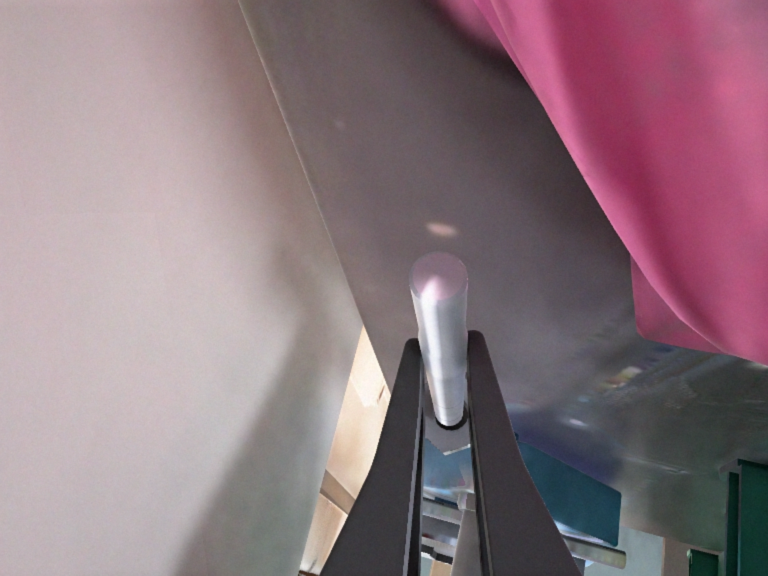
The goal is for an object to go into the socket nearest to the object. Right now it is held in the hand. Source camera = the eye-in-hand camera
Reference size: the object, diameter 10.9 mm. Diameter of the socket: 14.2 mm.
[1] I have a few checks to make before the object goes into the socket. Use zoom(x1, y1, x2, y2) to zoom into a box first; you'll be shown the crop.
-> zoom(430, 350, 530, 450)
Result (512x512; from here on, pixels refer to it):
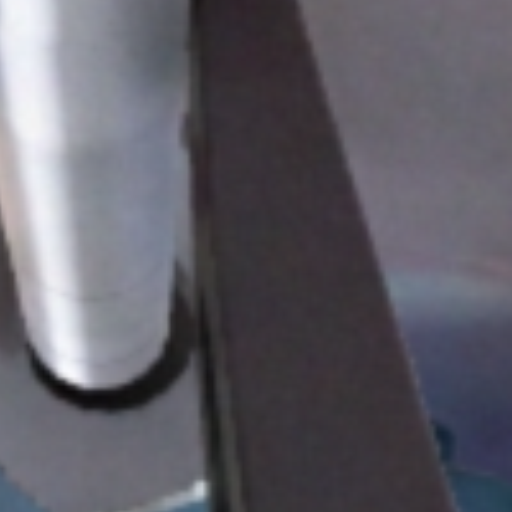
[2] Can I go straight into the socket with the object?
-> Not yet. Tilt the object's tail end 4° toward the bottom of the picture, pivoting on its leading end. Then push it straight in.
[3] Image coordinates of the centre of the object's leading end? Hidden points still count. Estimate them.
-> (97,316)
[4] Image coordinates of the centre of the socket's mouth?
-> (105,317)
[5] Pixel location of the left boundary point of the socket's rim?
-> (12,318)
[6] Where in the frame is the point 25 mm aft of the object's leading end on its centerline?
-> (92,257)
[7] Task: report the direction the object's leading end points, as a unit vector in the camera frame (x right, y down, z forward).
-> [0.12, 0.36, 0.92]
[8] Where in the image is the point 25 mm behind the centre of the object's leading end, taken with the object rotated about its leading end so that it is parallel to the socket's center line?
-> (86,282)
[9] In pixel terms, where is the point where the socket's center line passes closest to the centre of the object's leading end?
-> (104,314)
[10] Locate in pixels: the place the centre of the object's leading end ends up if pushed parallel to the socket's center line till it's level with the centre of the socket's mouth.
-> (98,319)
